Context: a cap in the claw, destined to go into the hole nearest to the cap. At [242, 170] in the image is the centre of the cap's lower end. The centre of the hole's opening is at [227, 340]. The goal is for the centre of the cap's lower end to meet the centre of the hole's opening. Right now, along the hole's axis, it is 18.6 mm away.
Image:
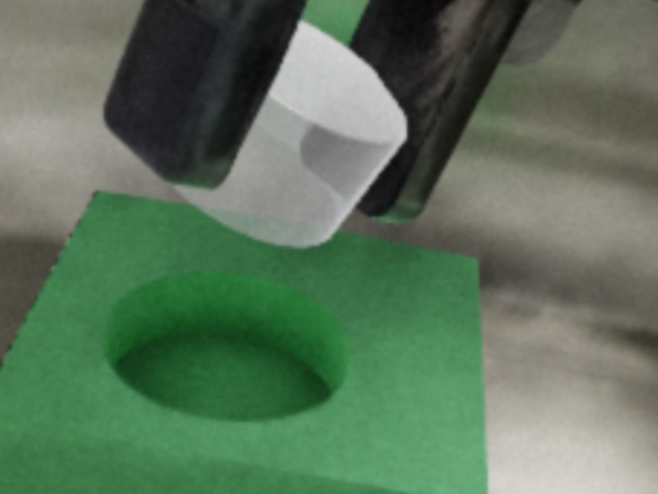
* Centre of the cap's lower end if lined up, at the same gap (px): [244, 219]
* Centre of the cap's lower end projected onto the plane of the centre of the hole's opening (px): [226, 285]
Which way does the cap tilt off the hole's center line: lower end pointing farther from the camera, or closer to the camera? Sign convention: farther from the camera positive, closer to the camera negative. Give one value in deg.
+3
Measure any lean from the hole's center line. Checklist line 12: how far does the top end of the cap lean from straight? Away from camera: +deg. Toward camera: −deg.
-3°
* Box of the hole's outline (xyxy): [101, 272, 352, 421]
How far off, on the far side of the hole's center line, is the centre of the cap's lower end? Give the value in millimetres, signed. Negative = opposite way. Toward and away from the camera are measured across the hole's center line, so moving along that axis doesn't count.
+13
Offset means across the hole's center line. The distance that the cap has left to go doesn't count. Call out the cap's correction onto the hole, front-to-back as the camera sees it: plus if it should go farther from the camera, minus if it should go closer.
-13 mm
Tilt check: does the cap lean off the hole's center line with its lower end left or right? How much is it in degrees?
Left, 22°
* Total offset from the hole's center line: 13 mm
